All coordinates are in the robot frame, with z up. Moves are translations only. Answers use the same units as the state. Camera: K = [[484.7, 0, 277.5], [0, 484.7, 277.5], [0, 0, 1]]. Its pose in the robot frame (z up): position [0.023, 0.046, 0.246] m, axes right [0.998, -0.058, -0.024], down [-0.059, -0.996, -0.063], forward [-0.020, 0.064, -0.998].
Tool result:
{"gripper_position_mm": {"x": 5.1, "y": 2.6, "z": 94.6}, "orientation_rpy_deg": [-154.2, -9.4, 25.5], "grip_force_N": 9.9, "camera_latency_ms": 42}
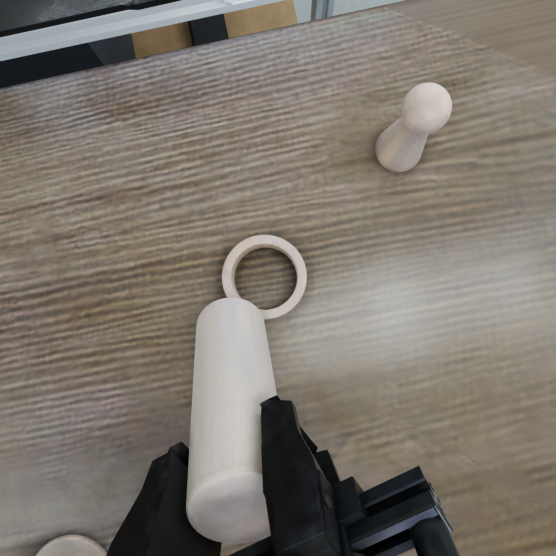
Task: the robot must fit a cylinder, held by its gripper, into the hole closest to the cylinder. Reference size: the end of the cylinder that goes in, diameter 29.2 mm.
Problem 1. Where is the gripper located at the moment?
{"x": 5.1, "y": 2.6, "z": 94.6}
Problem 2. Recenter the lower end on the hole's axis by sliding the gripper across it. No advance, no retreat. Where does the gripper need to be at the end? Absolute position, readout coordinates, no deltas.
{"x": 19.6, "y": 24.7, "z": 94.6}
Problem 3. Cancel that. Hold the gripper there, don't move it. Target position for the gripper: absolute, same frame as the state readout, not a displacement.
{"x": 5.1, "y": 2.6, "z": 94.6}
